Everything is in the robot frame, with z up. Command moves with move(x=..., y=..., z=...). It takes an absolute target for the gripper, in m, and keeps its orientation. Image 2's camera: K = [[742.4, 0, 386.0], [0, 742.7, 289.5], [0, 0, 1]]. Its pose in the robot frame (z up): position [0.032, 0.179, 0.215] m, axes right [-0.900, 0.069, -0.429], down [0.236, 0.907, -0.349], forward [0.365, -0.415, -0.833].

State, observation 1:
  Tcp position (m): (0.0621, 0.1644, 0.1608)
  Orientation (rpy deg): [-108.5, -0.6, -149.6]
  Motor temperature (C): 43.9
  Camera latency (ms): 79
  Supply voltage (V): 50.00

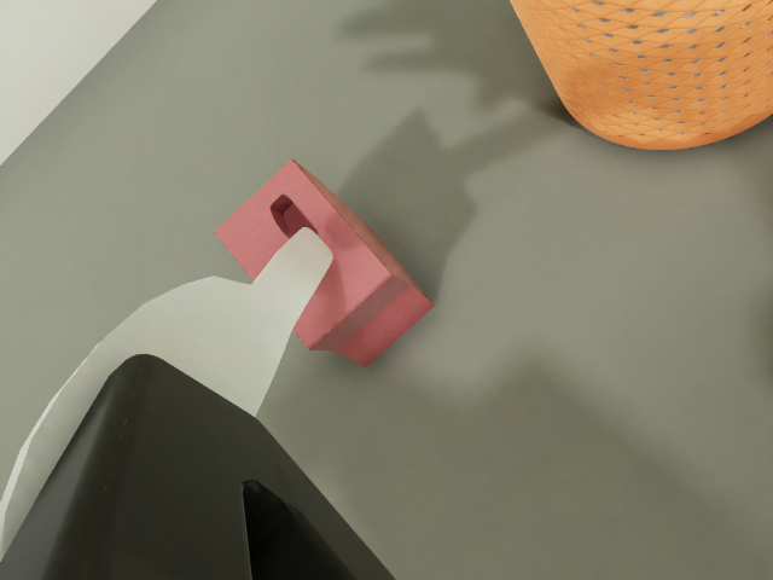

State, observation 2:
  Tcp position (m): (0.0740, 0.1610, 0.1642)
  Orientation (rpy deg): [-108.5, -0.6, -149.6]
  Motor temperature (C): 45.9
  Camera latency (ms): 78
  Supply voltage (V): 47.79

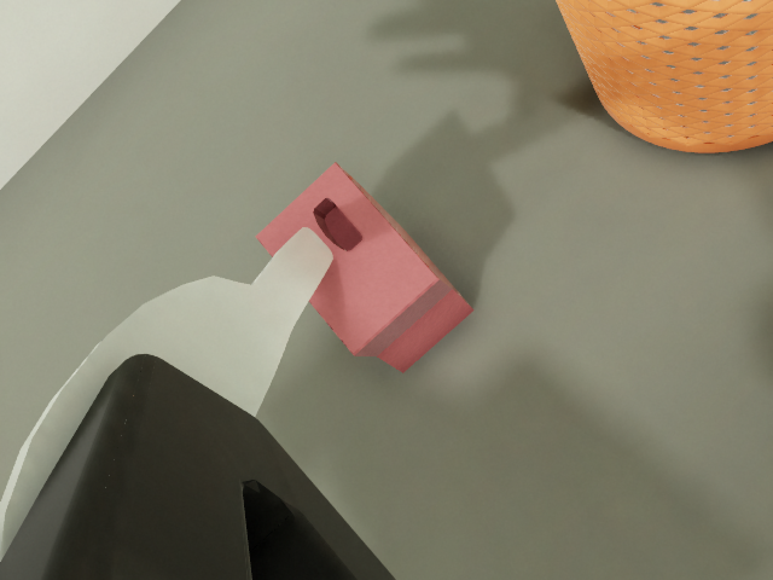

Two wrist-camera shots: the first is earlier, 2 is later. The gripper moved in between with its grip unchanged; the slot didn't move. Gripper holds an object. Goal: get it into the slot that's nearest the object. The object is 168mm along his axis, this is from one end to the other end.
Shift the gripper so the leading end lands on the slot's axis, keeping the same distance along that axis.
move(x=0.0699, y=0.1563, z=0.1649)
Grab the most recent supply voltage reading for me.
47.79 V
